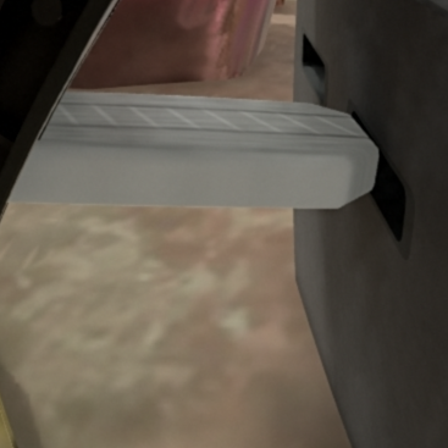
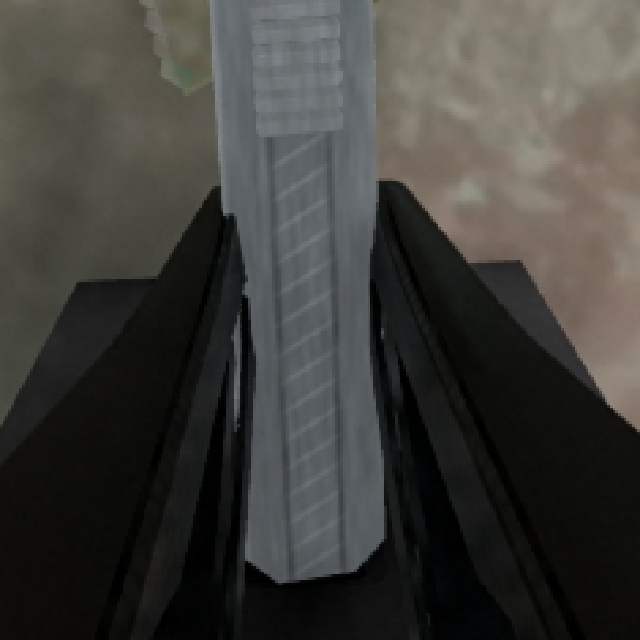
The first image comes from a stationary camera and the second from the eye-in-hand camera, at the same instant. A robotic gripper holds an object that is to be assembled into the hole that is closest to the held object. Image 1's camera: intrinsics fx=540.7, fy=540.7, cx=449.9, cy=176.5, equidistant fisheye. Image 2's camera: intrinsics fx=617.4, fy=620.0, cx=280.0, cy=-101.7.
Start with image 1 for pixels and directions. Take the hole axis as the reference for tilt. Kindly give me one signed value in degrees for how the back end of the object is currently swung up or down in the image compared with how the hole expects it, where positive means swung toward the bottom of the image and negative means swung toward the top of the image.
-6.7°
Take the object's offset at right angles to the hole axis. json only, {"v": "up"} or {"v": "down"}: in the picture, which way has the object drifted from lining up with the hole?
{"v": "up"}
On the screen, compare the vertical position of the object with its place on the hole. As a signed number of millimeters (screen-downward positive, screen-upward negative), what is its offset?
-2 mm
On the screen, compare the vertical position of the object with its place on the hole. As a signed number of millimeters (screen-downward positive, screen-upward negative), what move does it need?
+2 mm
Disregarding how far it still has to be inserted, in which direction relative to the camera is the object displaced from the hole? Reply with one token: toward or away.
away
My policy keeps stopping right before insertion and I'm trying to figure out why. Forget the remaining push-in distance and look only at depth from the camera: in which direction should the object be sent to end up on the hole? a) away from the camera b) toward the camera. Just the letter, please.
b
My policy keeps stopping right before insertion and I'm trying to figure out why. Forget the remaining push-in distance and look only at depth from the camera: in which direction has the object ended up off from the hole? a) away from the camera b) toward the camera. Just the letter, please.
a
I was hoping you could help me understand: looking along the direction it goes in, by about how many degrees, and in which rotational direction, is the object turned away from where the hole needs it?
6.1° counterclockwise
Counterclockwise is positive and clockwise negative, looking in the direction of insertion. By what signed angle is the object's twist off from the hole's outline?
+6.1°
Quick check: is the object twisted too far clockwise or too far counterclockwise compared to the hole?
counterclockwise
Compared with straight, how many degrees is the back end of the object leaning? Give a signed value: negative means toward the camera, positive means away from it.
-2.5°
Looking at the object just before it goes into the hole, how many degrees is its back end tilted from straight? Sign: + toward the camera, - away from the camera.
+2.5°
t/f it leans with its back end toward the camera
true
